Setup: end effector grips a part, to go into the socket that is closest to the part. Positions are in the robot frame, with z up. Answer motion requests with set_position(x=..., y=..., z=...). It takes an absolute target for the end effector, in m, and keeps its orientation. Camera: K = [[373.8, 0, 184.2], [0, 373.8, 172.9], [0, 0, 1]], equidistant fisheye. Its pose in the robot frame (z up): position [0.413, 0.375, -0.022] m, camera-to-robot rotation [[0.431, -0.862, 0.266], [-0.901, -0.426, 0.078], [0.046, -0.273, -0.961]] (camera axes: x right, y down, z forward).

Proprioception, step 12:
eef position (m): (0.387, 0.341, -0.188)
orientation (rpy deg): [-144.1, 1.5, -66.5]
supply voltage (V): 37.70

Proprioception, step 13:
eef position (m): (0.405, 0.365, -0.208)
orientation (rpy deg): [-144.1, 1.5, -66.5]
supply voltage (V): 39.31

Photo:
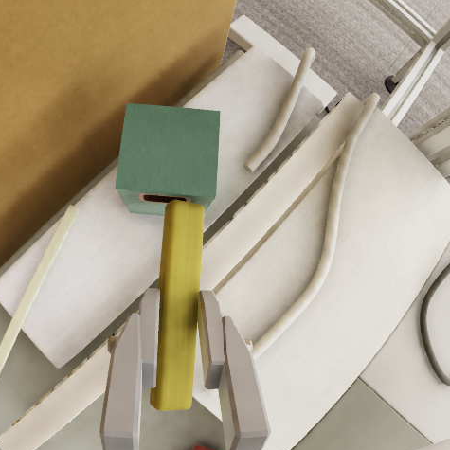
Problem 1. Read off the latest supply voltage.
39.31 V
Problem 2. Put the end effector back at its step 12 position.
set_position(x=0.387, y=0.341, z=-0.188)
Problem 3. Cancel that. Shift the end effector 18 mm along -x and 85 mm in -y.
set_position(x=0.387, y=0.280, z=-0.208)
